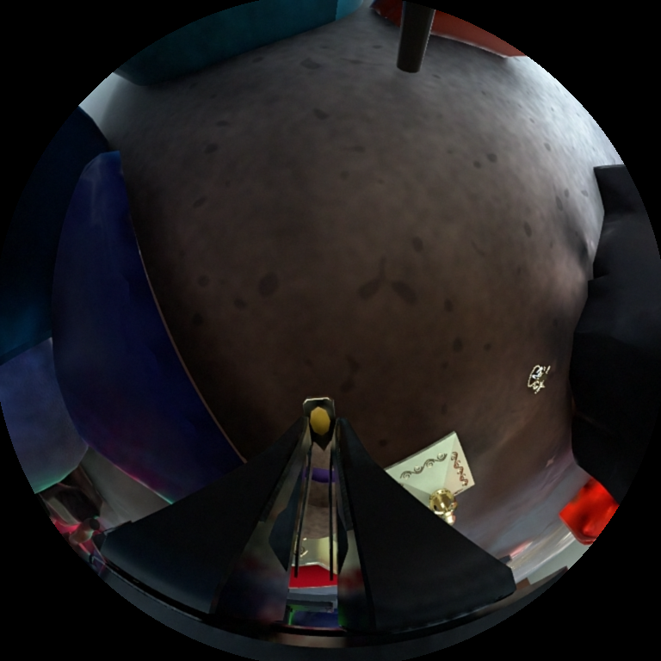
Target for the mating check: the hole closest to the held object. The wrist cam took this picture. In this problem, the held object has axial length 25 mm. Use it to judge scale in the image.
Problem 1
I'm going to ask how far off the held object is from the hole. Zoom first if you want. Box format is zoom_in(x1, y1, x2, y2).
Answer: zoom_in(260, 350, 450, 540)
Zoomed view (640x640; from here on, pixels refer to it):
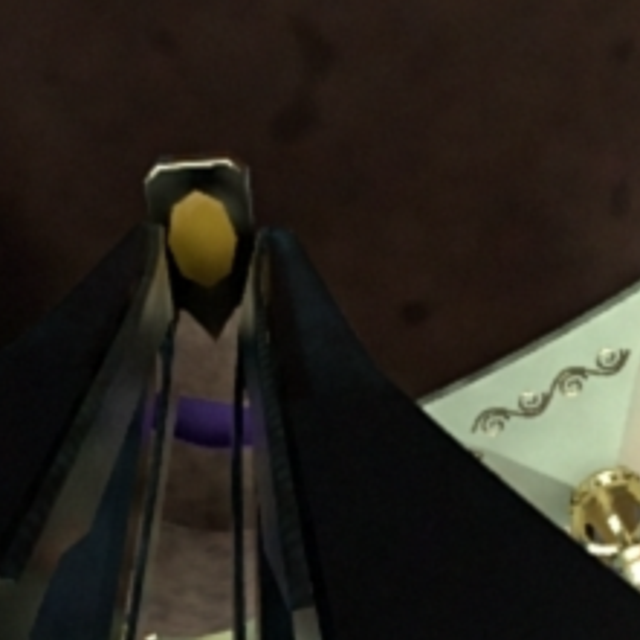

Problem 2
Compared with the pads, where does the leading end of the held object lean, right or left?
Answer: right

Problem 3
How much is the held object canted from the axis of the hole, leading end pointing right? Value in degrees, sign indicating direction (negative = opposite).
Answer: 17.1

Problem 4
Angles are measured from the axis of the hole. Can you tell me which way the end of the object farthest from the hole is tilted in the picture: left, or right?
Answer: Left

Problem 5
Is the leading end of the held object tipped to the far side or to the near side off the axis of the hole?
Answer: near side

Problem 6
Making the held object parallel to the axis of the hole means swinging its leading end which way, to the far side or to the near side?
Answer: far side

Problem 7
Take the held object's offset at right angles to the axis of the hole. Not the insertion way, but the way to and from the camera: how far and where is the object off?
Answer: 7.5 mm too close to the camera

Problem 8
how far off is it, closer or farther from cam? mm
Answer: closer, 7.5 mm
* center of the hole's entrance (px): (207, 424)
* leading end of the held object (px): (216, 338)
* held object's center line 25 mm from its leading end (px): (194, 157)
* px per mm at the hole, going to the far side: 4.7
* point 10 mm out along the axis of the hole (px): (219, 380)
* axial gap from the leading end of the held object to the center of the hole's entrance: 24.5 mm
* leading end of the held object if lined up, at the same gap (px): (239, 306)
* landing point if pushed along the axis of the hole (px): (185, 456)
